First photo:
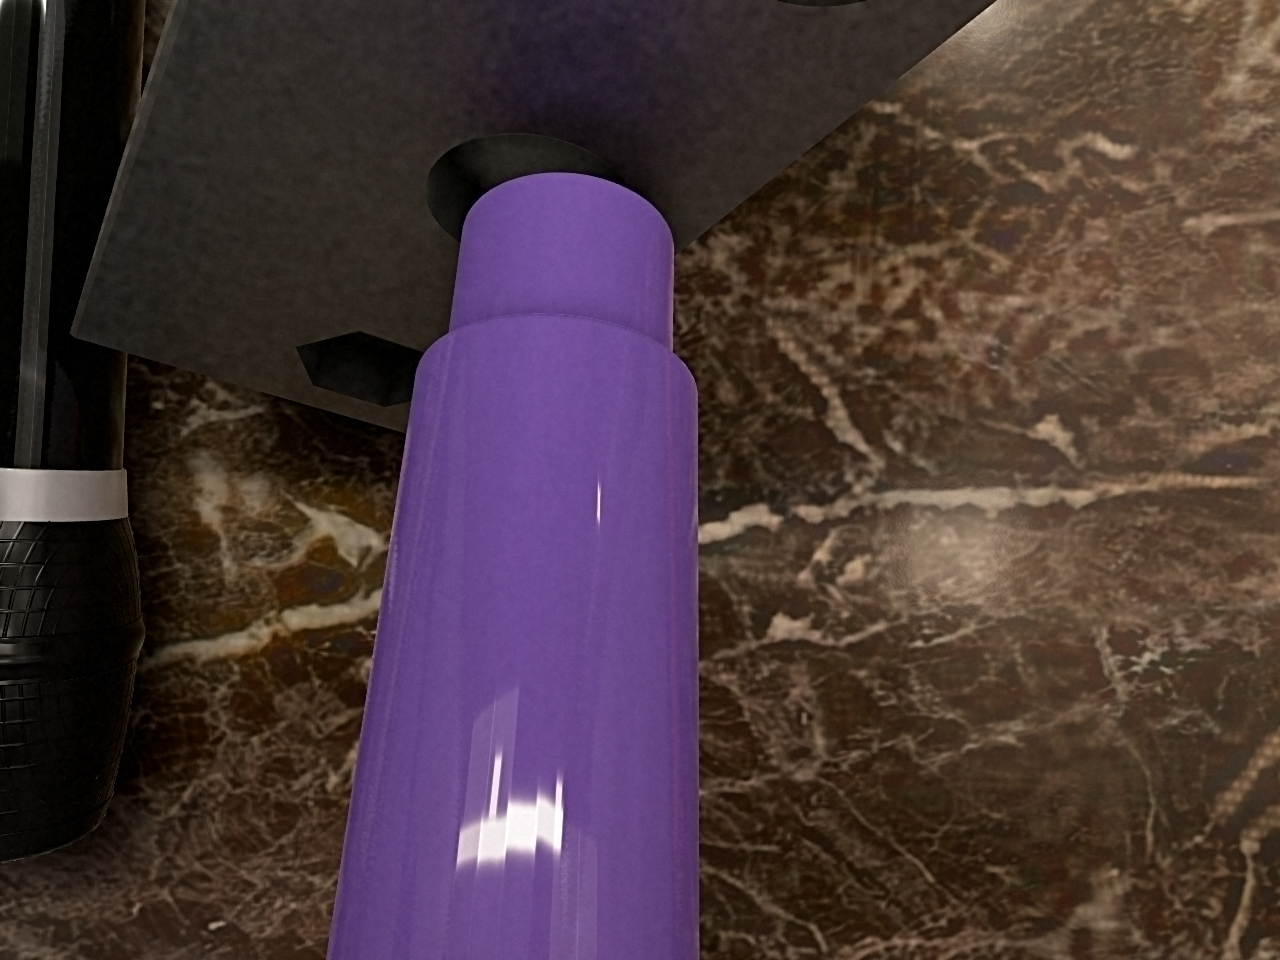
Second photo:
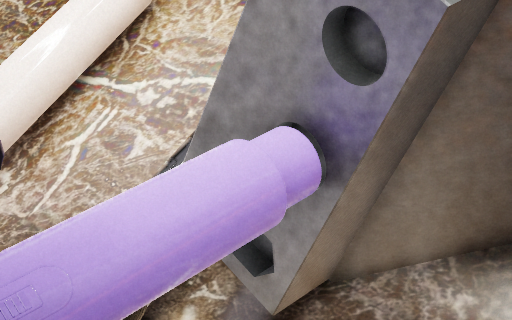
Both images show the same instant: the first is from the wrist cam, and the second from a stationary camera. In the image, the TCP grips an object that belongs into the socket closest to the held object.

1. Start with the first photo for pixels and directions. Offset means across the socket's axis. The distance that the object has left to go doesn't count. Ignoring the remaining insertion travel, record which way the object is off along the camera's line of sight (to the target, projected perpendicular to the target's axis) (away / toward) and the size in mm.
Toward, 3.6 mm
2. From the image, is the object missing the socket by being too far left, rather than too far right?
No
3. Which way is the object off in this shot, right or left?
It's off to the right.
